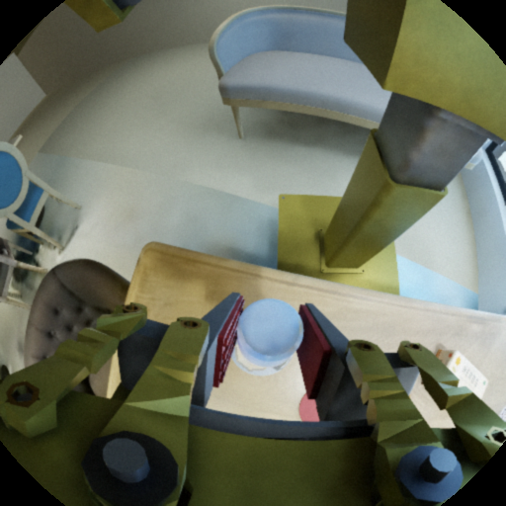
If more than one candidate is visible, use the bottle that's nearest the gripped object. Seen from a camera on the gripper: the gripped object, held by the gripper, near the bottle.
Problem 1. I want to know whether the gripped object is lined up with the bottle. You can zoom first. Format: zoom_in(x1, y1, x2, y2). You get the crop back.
zoom_in(210, 280, 320, 390)
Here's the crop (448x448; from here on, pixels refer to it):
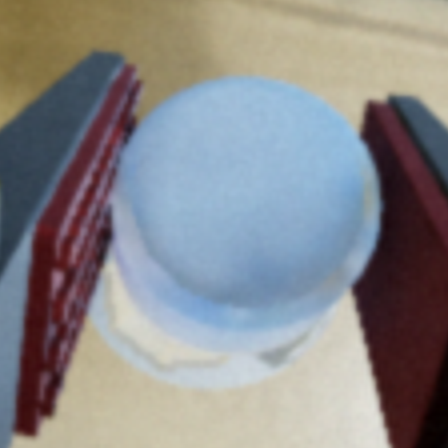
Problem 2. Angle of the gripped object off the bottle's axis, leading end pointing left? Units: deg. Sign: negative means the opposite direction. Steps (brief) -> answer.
Leading end at (232, 241)
20 mm back along its center line: (247, 200)
If it were straight, that would be at (225, 256)
The difference has a component of 21.6 px right
At about 8.82 px/mm, that's 21.6 / 8.82 = 2.4 mm
Its tail end leans asin(2.4 / 20) = 7° that way, so its leading end points left
Answer: 7
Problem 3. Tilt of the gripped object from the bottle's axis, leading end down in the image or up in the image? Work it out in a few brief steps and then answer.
Leading end at (232, 241)
20 mm back along its center line: (247, 200)
If it were straight, that would be at (225, 256)
The difference has a component of 55.0 px up in the image
At about 8.59 px/mm, that's 55.0 / 8.59 = 6.4 mm
Its tail end leans asin(6.4 / 20) = 19° that way, so its leading end points down in the image
Answer: down
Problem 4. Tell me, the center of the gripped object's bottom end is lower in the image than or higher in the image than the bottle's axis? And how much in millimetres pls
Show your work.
Leading end at (232, 241), bottle at (182, 293)
Gap along the axis ≈ 16.9 mm
Pushed straight on, it lands at (237, 233)
Its miss has a component of 60.3 px up in the image
Scale that way ≈ 6.28 px/mm
Offset = 60.3 / 6.28 = 9.6 mm
Answer: 9.6 mm higher
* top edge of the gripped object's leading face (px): (228, 134)
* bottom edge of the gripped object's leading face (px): (236, 356)
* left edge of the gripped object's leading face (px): (114, 237)
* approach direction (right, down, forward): [0.10, 0.31, 0.95]
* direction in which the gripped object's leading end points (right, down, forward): [-0.03, 0.60, 0.80]
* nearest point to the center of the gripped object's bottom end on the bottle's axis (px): (170, 310)
